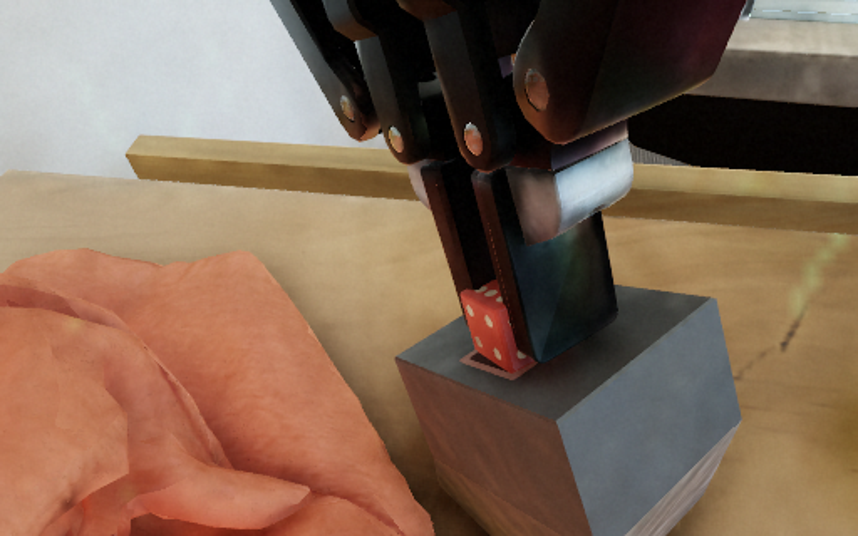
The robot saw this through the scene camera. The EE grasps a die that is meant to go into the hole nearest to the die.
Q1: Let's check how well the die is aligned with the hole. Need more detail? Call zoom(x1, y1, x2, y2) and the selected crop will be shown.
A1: zoom(470, 250, 650, 430)
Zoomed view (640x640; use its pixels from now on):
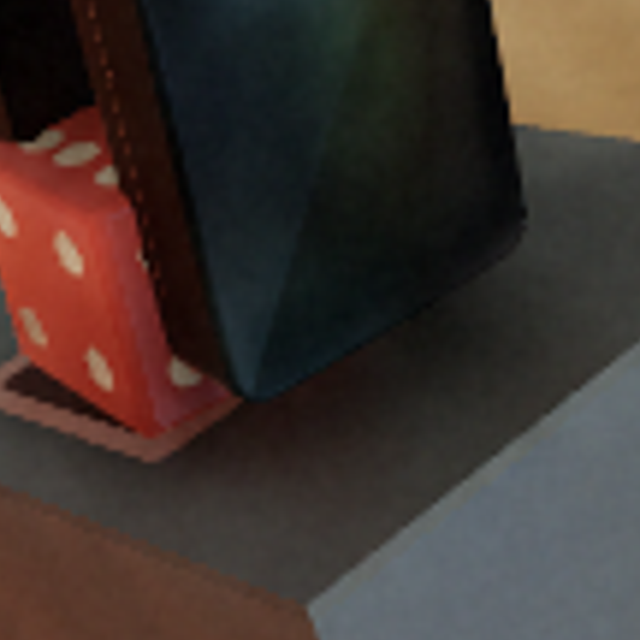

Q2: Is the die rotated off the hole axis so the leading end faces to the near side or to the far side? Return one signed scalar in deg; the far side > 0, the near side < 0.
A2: 3

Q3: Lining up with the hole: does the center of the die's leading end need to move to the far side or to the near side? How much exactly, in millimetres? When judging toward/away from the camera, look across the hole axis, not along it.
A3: Far side, 2.4 mm

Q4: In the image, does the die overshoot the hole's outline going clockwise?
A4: Yes.
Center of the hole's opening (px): [164, 349]
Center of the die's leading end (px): [183, 348]
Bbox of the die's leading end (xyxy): [19, 261, 358, 448]
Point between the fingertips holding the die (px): [251, 257]
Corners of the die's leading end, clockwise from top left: [19, 360], [212, 261], [358, 336], [150, 448]
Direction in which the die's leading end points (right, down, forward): [0.26, 0.90, 0.35]

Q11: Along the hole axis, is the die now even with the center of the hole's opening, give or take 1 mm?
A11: Yes
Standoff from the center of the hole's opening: 0.9 mm
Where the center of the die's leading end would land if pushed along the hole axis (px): [188, 362]
